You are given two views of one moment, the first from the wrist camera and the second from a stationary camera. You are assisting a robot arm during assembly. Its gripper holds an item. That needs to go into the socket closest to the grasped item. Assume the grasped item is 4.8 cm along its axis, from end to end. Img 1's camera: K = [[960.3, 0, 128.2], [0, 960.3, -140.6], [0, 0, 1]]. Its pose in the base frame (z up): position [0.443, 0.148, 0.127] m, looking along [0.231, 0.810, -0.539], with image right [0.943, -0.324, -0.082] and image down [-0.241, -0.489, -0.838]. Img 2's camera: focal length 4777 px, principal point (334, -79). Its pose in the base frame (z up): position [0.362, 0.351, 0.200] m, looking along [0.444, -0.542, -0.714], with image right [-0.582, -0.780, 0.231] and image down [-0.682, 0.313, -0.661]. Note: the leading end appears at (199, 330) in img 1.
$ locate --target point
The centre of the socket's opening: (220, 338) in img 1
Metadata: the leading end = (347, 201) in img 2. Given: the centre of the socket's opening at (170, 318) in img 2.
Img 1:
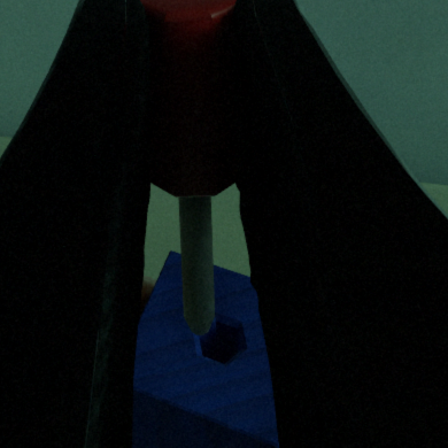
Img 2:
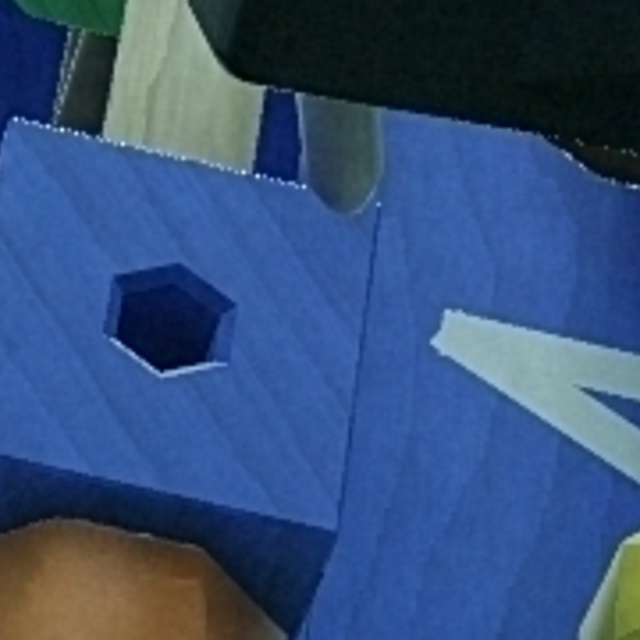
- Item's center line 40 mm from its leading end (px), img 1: (189, 51)
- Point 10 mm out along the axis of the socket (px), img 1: (217, 297)
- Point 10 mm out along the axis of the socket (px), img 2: (208, 207)
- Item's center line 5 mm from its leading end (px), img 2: (342, 146)
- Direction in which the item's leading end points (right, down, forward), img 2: [0.06, 0.63, 0.77]
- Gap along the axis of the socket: 13.0 mm
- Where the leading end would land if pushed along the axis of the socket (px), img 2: (292, 345)
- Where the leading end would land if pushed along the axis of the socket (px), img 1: (203, 384)
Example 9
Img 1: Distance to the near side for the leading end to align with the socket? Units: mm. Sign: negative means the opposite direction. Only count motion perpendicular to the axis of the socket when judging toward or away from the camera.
-6.5
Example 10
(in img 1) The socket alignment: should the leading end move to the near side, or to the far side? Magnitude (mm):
Far side, 6.5 mm
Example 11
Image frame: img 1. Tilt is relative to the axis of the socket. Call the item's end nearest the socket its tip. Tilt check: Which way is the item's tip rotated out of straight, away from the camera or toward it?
The tip is rotated 17° toward the camera.
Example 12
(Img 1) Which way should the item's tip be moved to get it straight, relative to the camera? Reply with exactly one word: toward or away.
away
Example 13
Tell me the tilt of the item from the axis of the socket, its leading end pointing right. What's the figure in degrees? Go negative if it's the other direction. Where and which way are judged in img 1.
-1
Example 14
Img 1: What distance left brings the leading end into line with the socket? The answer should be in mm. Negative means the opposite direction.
-2.7
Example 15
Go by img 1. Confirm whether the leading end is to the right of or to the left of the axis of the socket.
Left
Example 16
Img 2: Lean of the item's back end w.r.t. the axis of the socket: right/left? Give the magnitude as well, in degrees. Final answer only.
Left, 15°
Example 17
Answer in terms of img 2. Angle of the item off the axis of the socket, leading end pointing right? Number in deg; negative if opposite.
15
